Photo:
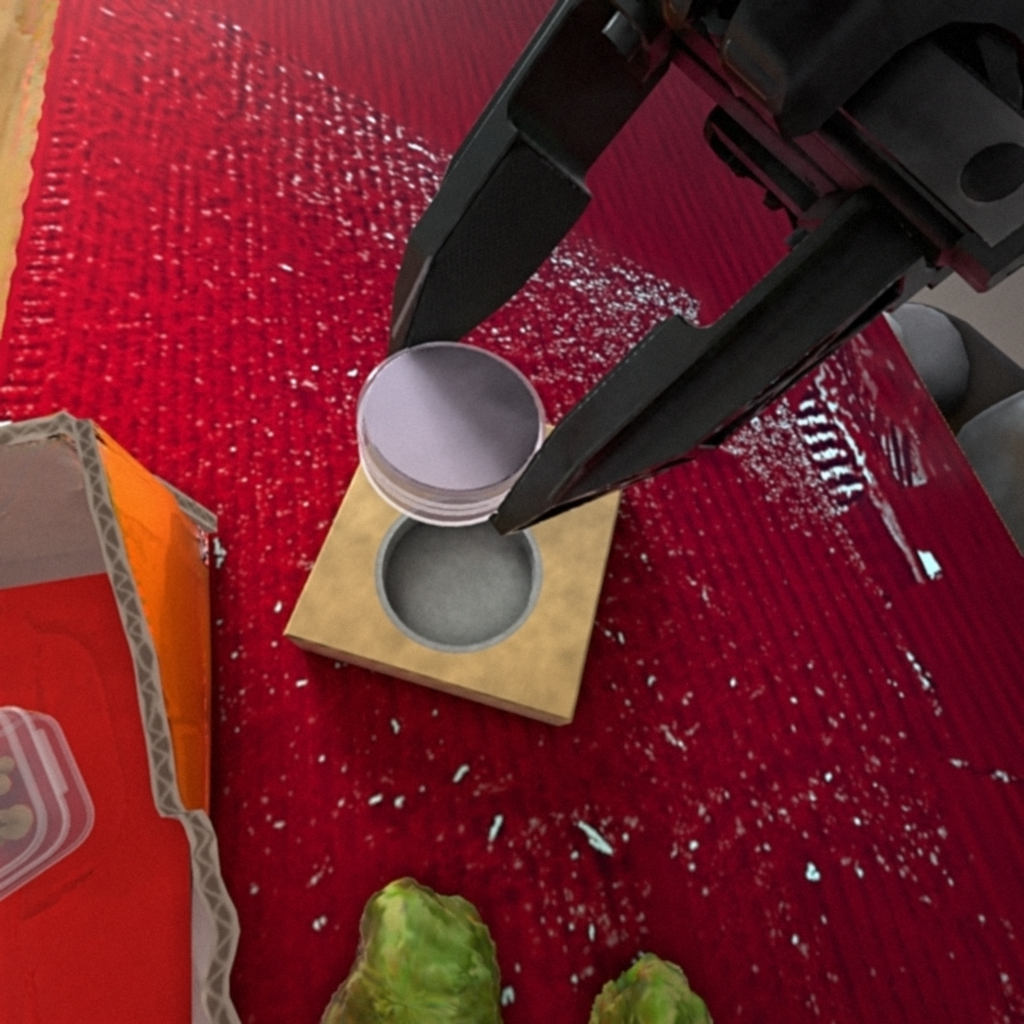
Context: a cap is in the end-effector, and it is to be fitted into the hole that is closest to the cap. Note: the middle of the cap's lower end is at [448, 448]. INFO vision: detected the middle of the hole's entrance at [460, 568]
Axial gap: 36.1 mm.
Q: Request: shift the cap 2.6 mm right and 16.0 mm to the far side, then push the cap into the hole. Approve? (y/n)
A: No. That move goes the wrong way. Swing the cap's back end 6° left and 2° to the near side, pivoting on its leading end. Move the cap 2.6 mm right and 16.0 mm to the near side. Then slide it straight in.
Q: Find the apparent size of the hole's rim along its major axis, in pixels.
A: 154
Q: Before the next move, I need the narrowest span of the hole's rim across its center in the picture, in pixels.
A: 146
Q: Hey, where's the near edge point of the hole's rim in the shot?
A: [460, 646]
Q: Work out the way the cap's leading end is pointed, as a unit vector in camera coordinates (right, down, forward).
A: [-0.19, 0.43, 0.88]
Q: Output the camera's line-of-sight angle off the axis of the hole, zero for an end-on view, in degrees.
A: 18
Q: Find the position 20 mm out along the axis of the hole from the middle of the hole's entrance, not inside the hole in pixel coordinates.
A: [460, 542]
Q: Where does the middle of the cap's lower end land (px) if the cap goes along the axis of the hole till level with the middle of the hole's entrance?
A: [450, 513]
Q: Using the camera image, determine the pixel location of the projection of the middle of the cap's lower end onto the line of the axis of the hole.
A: [461, 515]
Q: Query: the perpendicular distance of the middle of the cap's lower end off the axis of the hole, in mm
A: 16.3
